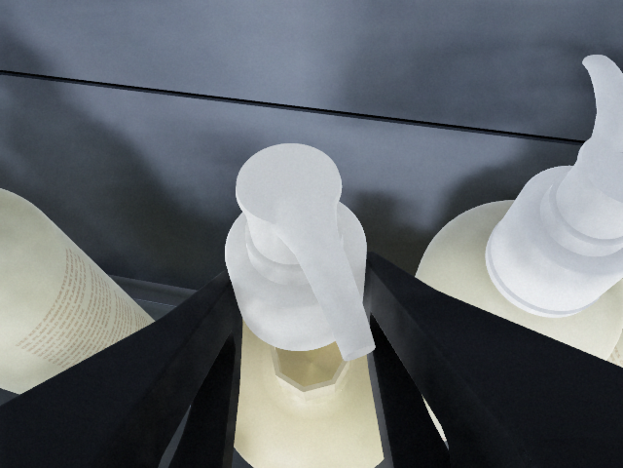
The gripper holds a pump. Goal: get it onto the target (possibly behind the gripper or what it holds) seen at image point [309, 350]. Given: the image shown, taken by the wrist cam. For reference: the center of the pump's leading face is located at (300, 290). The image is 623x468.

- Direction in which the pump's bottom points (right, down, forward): [0.04, 0.56, 0.83]
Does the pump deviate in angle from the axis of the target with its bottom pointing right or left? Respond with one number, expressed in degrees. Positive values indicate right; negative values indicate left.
-1
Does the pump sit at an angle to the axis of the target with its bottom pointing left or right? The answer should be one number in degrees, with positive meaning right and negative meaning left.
-1
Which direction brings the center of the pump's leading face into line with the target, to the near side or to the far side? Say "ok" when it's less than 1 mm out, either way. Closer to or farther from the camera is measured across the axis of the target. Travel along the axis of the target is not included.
Near side
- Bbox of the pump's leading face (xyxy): [238, 238, 363, 351]
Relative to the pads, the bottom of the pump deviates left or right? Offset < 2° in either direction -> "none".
none
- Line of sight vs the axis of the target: 14°
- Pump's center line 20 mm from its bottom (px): (295, 244)
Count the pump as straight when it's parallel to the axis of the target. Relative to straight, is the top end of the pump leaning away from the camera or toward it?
It leans 7 degrees away from the camera.
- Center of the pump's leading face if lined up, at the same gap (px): (302, 309)
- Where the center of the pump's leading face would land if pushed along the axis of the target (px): (308, 334)
